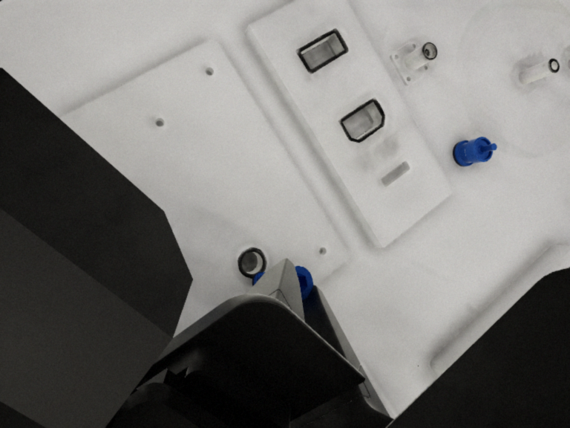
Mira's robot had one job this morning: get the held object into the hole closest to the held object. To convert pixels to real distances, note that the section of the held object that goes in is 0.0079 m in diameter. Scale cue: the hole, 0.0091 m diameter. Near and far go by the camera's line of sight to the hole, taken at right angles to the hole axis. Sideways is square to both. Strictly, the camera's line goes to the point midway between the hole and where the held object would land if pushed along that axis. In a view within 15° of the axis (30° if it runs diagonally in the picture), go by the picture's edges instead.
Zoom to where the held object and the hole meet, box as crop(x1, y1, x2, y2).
crop(200, 240, 310, 350)
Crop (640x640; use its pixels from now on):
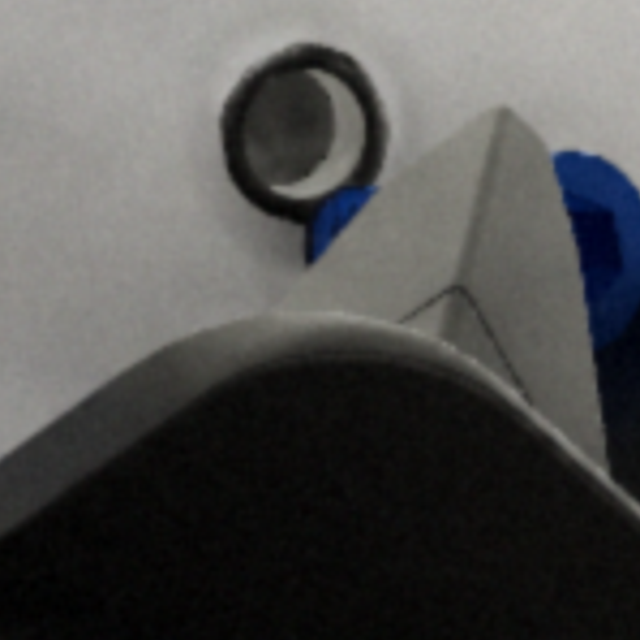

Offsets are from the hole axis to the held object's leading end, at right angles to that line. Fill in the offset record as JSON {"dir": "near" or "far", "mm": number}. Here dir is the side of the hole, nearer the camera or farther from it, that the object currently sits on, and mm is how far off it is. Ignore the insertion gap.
{"dir": "far", "mm": 4.6}

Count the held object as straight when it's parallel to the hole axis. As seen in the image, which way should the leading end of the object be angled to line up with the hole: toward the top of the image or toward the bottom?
top

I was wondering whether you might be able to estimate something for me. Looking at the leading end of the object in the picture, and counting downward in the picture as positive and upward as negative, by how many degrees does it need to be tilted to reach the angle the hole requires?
-9.7°

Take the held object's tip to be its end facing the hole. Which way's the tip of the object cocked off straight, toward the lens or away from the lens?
Toward

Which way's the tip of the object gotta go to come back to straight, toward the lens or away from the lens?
Away

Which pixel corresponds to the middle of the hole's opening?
[305, 133]

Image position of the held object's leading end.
[350, 243]

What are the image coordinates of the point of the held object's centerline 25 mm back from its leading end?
[552, 251]

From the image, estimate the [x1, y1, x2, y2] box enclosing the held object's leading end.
[301, 186, 398, 300]

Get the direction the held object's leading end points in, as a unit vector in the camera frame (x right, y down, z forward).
[-0.55, 0.11, 0.83]

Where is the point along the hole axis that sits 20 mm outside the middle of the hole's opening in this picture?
[383, 157]

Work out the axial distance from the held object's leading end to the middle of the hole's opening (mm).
4.6 mm

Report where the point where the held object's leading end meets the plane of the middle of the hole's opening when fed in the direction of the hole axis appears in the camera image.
[333, 236]

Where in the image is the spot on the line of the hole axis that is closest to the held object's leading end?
[321, 138]
